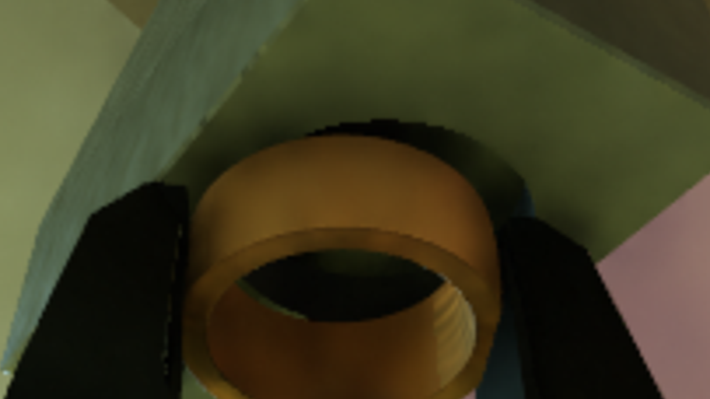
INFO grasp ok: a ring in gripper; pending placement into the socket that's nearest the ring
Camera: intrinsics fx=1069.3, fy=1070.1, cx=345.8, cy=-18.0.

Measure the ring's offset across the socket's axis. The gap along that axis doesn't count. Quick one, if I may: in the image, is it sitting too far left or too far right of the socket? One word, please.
left

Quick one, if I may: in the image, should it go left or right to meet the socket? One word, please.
right

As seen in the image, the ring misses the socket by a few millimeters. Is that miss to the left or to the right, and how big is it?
To the left, 5.1 mm

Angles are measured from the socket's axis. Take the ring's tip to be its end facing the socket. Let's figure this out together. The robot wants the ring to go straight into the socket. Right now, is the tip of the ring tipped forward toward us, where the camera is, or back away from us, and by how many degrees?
Back away from us, 2 degrees.
